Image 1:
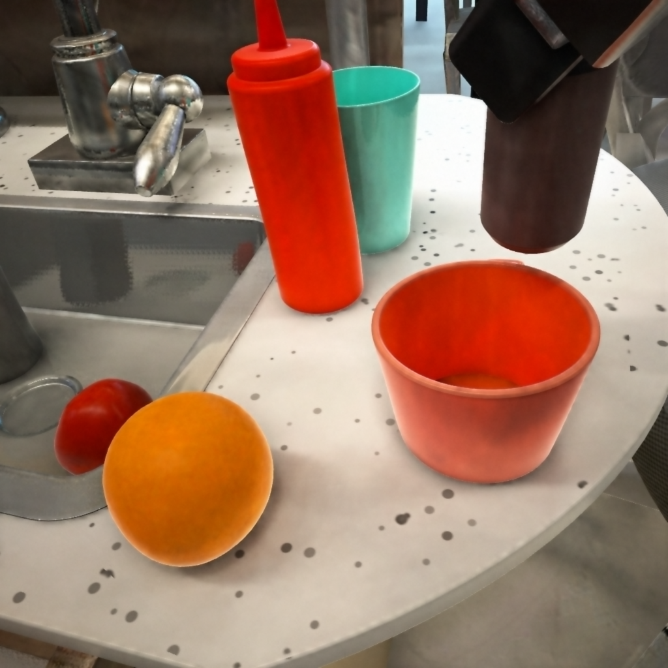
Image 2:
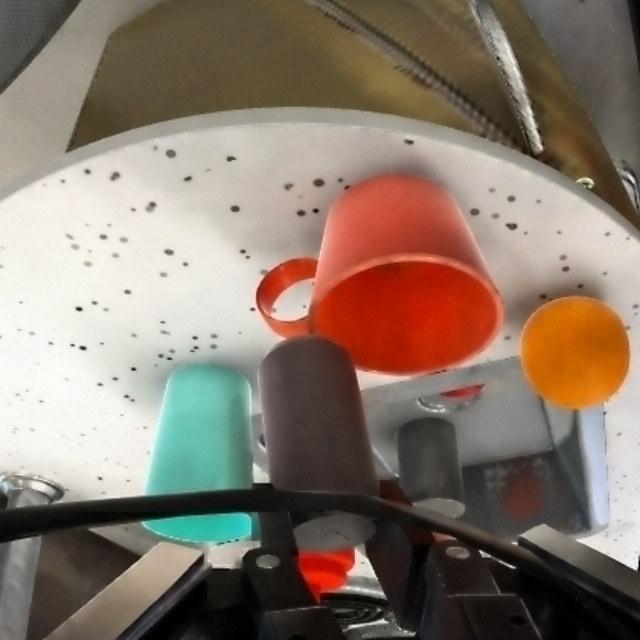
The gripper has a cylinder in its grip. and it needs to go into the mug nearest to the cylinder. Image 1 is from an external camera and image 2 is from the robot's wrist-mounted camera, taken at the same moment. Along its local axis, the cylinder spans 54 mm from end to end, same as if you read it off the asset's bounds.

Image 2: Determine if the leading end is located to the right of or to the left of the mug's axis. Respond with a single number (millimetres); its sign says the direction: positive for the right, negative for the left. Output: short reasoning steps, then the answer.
Leading end at (303, 360), mug at (406, 322)
Gap along the axis ≈ 11.9 mm
Pushed straight in, it lands at (303, 327)
Its miss has a component of 103.0 px to the left
Scale that way ≈ 3.41 px/mm
Offset = 103.0 / 3.41 = 30.2 mm
So: -30.2
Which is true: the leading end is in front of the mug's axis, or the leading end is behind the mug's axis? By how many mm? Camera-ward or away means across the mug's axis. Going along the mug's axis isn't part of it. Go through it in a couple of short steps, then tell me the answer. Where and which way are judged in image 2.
Image 2: leading end at (303, 360), mug at (406, 322)
Image 1: leading end at (529, 227), mug at (481, 319)
Let g be the gap along the axis, d the offset away from image 2's camera, and s the offset to the right in image 2
s ≈ -30.3 mm
In image 2 it looks 7.9 mm out along the axis: 0.79 g + 0.6 d + 0.06 s = 7.9
In image 1 it looks 11.4 mm across the axis (right is positive): -0.92 d - 0.39 s = 11.4
Solving: g = 12.0 mm, d = 0.5 mm
So: 0.5 mm behind
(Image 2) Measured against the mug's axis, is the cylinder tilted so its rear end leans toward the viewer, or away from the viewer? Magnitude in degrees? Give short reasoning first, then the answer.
If it were straight, the cylinder would be seen about 55° from end-on
It's seen about 51° from end-on
Its rear end leans 55 - 51 = 4° toward the viewer, so its leading end points away from the viewer
So: 4° toward
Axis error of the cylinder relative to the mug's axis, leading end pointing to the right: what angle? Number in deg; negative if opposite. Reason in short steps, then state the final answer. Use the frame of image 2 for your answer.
Leading end at (303, 360)
50 mm back along its center line: (329, 519)
If it were straight, that would be at (301, 526)
The difference has a component of 28.6 px to the right
At about 4.0 px/mm, that's 28.6 / 4.0 = 7.2 mm
Its rear end leans asin(7.2 / 50) = 8° that way, so its leading end points to the left
So: -8
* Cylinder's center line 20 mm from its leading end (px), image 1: (538, 165)
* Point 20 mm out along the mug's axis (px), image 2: (412, 380)
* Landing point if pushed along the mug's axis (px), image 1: (525, 262)
